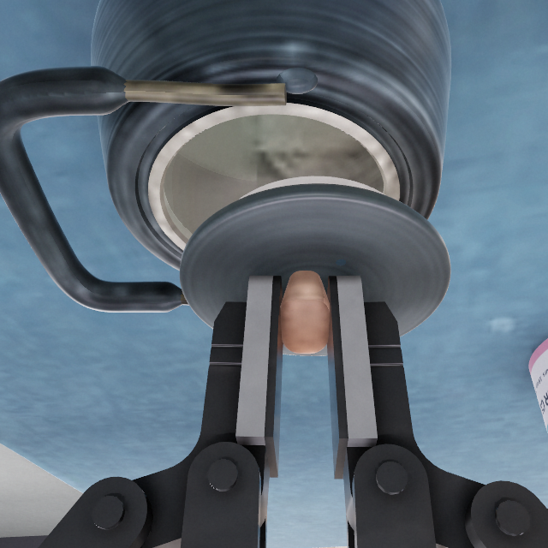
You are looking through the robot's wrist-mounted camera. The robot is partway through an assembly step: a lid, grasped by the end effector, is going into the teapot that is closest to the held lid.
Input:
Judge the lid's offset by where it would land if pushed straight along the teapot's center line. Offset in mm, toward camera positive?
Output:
-8 mm
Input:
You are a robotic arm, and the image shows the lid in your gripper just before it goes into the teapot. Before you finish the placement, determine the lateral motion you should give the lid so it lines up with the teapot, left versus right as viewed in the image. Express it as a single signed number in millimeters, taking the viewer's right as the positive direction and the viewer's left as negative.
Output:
-9 mm
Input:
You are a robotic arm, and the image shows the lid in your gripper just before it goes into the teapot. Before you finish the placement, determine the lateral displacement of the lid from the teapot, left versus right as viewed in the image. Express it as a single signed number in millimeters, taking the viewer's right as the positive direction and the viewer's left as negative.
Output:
+9 mm
